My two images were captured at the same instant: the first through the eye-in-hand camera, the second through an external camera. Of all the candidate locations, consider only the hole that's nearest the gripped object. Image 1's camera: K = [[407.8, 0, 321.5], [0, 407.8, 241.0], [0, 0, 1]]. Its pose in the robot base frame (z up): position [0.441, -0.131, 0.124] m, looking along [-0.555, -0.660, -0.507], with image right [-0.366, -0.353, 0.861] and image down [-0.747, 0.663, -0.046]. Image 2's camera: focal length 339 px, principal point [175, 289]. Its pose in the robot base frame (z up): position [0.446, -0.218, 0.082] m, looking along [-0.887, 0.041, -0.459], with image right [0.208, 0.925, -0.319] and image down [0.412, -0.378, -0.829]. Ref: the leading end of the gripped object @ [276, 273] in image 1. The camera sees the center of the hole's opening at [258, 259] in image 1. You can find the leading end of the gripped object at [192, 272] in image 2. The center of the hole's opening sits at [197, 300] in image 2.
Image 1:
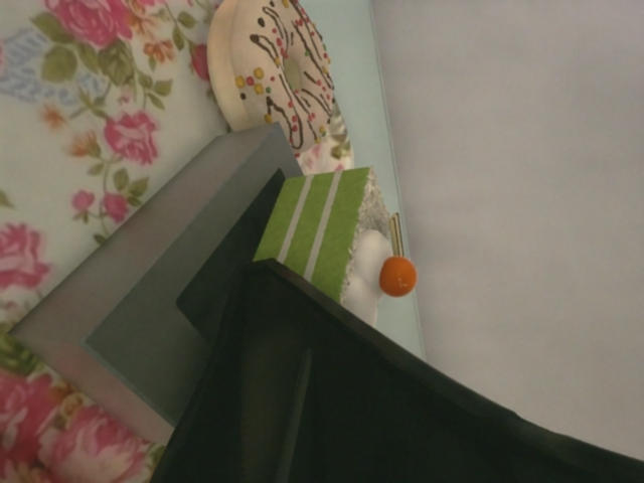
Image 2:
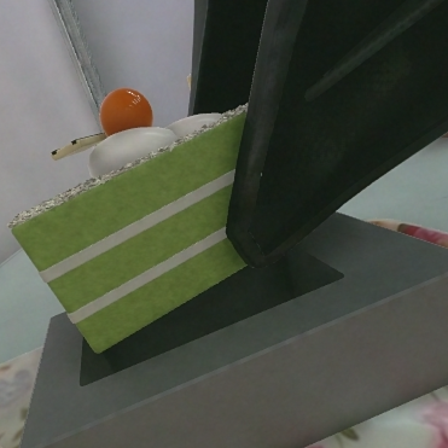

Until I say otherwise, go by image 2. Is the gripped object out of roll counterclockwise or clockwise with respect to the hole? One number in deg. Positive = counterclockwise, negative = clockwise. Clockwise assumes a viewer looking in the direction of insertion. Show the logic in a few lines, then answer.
Across its leading end, its midline runs from [89, 331] to [284, 218]
Matched to the hole, that would run from [88, 323] to [296, 221]
So it's rolled about 10° counterclockwise
So: 10
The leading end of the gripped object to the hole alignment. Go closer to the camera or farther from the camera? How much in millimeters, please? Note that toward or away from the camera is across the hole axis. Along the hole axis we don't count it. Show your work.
Image 2: leading end at [192, 272], hole at [197, 300]
Image 1: leading end at [276, 273], hole at [258, 259]
Let g be the gap along the axis, d the offset away from image 2's camera, and s the offset to the right in image 2
s ≈ 1.3 mm
In image 2 it looks 7.7 mm out along the axis: 0.86 g + 0.51 d = 7.7
In image 1 it looks 4.9 mm across the axis (down is positive): 0.81 d + 0.59 s = 4.9
Solving: g = 5.9 mm, d = 5.1 mm
So: Closer, 5.1 mm
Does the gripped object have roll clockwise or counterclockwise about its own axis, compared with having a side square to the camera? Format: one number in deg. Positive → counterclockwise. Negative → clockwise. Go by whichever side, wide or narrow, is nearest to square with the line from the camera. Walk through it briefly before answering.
Across its leading end, its midline runs from [89, 331] to [284, 218]
Square to the camera, that would run from [89, 318] to [300, 223]
So it's rolled about 15° counterclockwise
So: 15
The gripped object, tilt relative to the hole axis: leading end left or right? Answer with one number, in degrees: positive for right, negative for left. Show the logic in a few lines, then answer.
Leading end at [192, 272]
30 mm back along its center line: [144, 164]
If it were straight, that would be at [154, 161]
The difference has a component of 10.8 px left
At about 4.29 px/mm, that's 10.8 / 4.29 = 2.5 mm
Its rear end leans asin(2.5 / 30) = 5° that way, so its leading end points right
So: 5
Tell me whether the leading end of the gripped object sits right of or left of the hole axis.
Right
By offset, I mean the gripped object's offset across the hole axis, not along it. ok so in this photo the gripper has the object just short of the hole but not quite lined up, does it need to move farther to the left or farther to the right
farther to the left
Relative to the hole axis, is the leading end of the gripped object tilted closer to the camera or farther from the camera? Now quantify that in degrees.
Closer, 4°
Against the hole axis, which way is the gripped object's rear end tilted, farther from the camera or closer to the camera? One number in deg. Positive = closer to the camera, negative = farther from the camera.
-4
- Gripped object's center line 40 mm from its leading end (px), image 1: [394, 272]
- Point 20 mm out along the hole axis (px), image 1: [308, 257]
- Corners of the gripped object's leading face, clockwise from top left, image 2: [84, 313], [257, 215], [320, 223], [96, 356]
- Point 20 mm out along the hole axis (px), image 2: [173, 232]
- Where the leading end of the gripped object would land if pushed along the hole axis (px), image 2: [199, 290]
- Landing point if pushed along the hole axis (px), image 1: [262, 273]
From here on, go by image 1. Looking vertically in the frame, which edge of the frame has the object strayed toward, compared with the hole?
The bottom edge
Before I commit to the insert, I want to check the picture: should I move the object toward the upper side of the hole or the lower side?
Move it toward the upper side in the picture.
